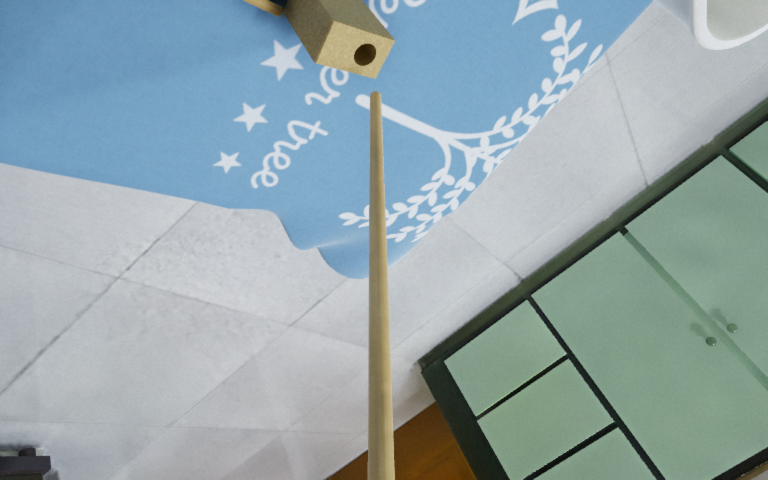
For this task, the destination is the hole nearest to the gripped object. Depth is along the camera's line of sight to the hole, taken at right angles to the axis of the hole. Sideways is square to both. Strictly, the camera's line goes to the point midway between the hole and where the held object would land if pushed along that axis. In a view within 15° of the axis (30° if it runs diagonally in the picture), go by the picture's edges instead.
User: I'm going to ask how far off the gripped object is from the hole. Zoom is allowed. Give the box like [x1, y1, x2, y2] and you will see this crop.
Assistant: [320, 0, 470, 150]
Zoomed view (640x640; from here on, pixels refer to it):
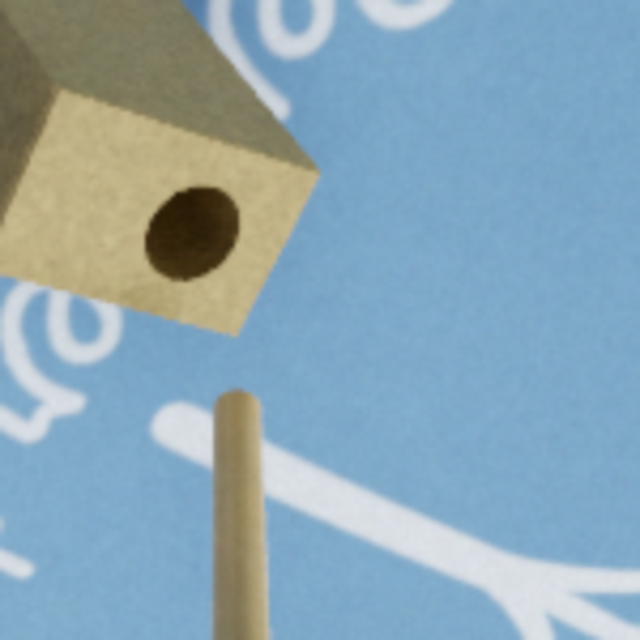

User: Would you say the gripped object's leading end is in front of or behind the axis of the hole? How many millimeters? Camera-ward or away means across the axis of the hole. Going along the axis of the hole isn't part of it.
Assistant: Behind, 6 mm

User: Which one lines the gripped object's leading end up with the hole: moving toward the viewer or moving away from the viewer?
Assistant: Toward

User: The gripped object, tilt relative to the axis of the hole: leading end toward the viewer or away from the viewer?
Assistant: Away

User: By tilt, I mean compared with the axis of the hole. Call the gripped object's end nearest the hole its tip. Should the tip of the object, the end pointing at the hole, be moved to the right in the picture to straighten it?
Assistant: No

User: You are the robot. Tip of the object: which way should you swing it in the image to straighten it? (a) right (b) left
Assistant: b

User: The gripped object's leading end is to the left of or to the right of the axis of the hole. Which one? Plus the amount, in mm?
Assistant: Left, 6 mm

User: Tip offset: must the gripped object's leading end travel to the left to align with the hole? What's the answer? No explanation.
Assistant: No

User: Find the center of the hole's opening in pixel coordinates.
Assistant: [192, 234]

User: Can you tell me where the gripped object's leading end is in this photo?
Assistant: [237, 406]

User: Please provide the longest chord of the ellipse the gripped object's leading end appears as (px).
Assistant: 48 px

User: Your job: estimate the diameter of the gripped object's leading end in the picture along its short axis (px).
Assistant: 40 px

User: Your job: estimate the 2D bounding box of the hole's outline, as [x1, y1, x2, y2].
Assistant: [145, 185, 240, 281]

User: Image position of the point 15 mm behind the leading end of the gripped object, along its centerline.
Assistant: [238, 514]

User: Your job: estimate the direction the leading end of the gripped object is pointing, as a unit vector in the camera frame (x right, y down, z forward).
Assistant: [-0.02, -0.78, 0.63]

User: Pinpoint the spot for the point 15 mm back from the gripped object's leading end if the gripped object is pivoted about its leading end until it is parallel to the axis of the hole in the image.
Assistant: [308, 507]

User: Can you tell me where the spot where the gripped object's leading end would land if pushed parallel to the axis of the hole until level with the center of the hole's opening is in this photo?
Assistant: [175, 317]
